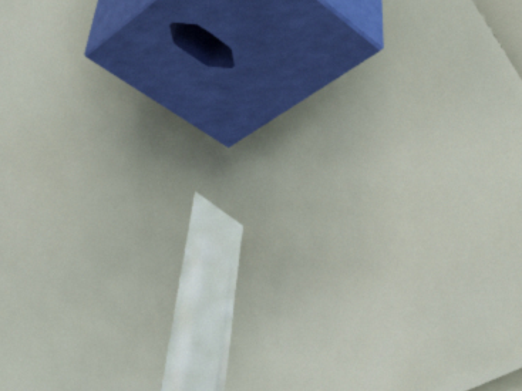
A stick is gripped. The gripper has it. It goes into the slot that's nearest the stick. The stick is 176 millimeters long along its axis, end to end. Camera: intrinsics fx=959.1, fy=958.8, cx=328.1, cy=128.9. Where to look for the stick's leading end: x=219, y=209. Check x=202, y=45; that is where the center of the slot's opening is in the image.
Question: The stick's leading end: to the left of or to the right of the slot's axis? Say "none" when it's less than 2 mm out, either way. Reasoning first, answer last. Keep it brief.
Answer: Leading end at x=219, y=209, slot at x=202, y=45
Gap along the axis ≈ 30.4 mm
Pushed straight in, it lands at x=236, y=47
Its miss has a component of 33.8 px to the right
Scale that way ≈ 6.63 px/mm
Offset = 33.8 / 6.63 = 5.1 mm
Final answer: Right

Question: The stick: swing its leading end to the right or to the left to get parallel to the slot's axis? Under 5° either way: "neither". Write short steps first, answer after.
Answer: Leading end at x=219, y=209
20 mm back along its center line: x=201, y=332
If it were straight, that would be at x=204, y=347
The difference has a component of 4.9 px to the left
At about 8.63 px/mm, that's 4.9 / 8.63 = 0.6 mm
Its rear end leans asin(0.6 / 20) = 2° that way, so its leading end points to the right
Final answer: neither

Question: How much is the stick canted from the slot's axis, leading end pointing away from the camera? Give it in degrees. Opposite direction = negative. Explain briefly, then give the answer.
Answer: If it were straight, the stick would be seen about 54° from end-on
It's seen about 45° from end-on
Its rear end leans 54 - 45 = 9° nearer to the camera, so its leading end points further from the camera
Final answer: 9

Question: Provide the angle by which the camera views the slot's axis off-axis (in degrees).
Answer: 45°

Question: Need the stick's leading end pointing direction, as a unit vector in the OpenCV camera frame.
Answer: [0.01, -0.65, 0.76]
